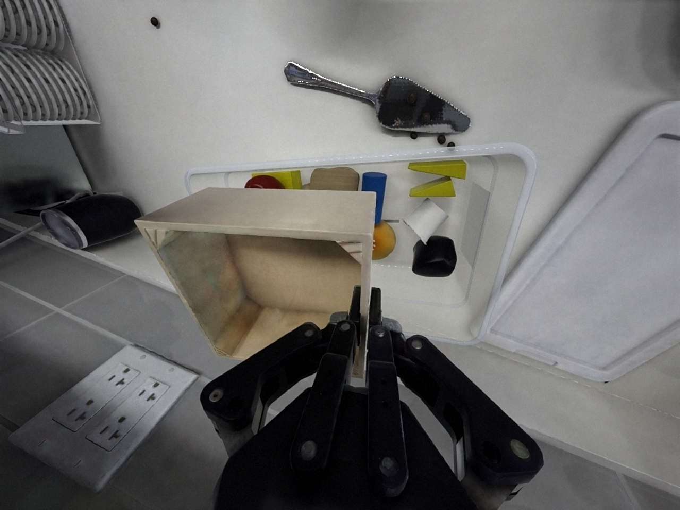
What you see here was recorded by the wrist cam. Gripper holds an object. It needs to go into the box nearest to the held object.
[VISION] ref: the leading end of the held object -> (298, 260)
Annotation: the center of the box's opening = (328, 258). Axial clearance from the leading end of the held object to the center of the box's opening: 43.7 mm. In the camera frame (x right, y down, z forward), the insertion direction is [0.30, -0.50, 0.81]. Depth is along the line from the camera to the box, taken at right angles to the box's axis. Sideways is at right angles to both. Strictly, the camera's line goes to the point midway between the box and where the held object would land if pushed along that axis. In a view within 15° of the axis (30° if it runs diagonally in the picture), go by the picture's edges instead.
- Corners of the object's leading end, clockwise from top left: (207, 186), (377, 191), (368, 317), (250, 304)
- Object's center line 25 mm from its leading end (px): (289, 278)
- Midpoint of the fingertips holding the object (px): (365, 297)
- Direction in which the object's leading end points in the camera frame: [0.16, -0.56, 0.81]
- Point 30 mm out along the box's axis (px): (317, 273)
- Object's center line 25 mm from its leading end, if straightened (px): (285, 276)
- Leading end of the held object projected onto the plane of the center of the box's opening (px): (317, 239)

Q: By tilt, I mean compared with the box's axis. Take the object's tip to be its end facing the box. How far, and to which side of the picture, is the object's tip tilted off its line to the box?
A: 9° to the left

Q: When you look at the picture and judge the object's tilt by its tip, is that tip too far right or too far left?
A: The tip is too far left.

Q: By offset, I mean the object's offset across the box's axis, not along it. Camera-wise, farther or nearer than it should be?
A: Nearer

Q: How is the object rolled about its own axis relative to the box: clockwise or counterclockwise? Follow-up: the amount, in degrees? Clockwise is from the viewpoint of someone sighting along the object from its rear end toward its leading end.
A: 5 degrees clockwise

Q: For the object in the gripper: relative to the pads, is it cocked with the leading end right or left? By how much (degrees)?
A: 0 degrees

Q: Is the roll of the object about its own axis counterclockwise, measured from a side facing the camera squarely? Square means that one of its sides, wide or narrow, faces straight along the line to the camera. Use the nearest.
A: Yes
